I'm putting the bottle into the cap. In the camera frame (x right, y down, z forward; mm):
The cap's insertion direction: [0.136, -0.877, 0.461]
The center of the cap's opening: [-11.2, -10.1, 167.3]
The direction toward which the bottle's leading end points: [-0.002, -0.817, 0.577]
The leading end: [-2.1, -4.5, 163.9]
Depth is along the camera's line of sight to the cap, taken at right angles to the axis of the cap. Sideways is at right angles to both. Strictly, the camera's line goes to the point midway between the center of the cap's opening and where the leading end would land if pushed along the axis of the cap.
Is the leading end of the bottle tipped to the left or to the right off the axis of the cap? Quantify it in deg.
left, 6.9°

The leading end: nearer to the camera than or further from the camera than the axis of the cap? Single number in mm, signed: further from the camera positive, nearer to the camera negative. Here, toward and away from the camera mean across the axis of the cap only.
-1.6

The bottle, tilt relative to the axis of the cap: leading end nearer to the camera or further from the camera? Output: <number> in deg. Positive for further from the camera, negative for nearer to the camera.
8.5

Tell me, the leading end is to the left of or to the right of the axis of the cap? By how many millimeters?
right, 9.8 mm
